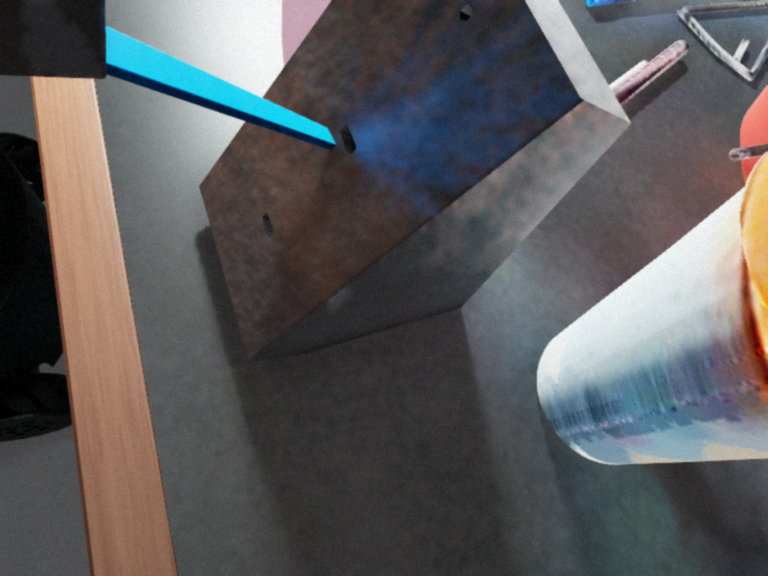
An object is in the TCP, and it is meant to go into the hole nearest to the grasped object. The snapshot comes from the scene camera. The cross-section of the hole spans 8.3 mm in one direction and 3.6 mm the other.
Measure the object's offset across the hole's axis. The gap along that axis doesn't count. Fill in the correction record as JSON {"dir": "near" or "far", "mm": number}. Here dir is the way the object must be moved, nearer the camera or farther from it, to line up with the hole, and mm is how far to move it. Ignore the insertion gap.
{"dir": "near", "mm": 3}

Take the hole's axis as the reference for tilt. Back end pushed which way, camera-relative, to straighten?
Away from the camera.

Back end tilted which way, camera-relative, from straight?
Toward the camera.

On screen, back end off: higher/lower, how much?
Higher, 6.8°

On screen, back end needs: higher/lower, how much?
Lower, 6.8°
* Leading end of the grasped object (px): (330, 139)
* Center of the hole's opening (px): (347, 139)
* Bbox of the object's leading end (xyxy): [324, 128, 336, 150]
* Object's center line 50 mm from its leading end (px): (159, 71)
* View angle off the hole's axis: 49.7°
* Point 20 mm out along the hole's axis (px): (286, 126)
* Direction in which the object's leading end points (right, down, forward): [0.59, 0.05, 0.81]
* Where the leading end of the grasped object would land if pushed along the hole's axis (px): (340, 141)
